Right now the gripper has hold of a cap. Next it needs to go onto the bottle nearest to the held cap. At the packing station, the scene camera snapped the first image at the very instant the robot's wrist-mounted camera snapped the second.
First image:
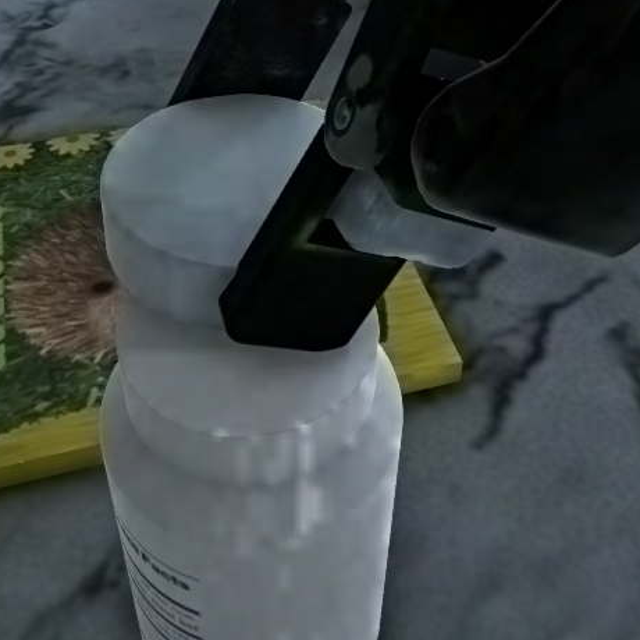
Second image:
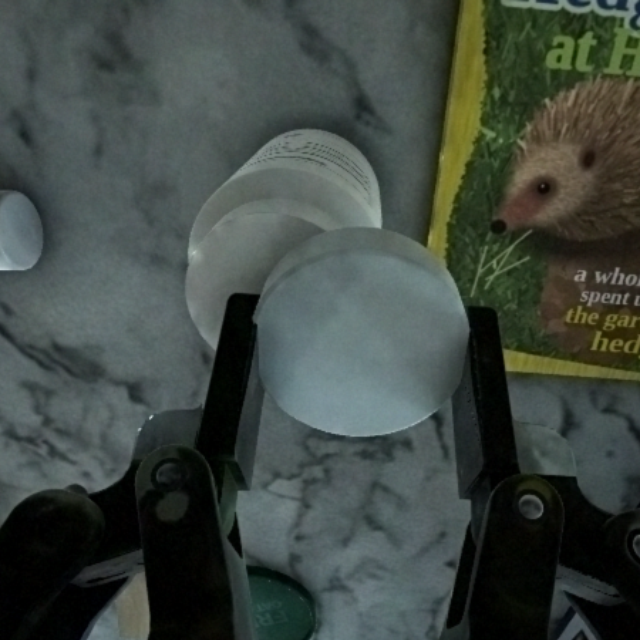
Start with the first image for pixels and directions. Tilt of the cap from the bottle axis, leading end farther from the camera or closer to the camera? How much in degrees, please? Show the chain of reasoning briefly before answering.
If it were straight, the cap would be seen about 47° from end-on
It's seen about 48° from end-on
Its back end leans 48 - 47 = 1° farther from the camera, so its leading end points closer to the camera
Answer: 1° closer
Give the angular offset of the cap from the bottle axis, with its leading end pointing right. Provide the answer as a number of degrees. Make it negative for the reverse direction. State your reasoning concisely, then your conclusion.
Leading end at (244, 228)
10 mm back along its center line: (244, 184)
If it were straight, that would be at (242, 184)
The difference has a component of 2.6 px right
At about 5.99 px/mm, that's 2.6 / 5.99 = 0.4 mm
Its back end leans asin(0.4 / 10) = 2° that way, so its leading end points left
Answer: -2
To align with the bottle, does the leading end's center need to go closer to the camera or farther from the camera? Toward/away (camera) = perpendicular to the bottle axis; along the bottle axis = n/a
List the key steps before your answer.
The first image: leading end at (244, 228), bottle at (248, 323)
The second image: leading end at (360, 323), bottle at (275, 301)
Let g be the gap along the axis, d the offset away from the first image's camera, and s the offset to the right in the first image
s ≈ 0.0 mm
In the first image it looks 16.1 mm out along the axis: 0.66 g + 0.75 d = 16.1
In the second image it looks 20.0 mm across the axis (right is positive): 0.99 d + 0.13 s = 20.0
Solving: g = 1.4 mm, d = 20.2 mm
Answer: closer
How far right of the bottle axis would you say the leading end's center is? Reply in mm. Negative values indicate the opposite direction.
0.0
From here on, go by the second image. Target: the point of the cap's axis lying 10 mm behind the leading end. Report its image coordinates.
(360, 346)
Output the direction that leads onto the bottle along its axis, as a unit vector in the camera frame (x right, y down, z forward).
[-0.01, -0.48, 0.87]
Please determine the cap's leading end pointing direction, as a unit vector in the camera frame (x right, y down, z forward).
[-0.01, -0.52, 0.85]
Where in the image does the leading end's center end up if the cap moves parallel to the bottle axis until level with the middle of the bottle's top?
(361, 321)
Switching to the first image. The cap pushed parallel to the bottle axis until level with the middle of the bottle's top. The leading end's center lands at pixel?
(244, 234)
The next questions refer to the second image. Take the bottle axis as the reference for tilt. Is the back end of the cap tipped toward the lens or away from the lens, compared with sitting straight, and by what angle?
Away from the lens, 3°
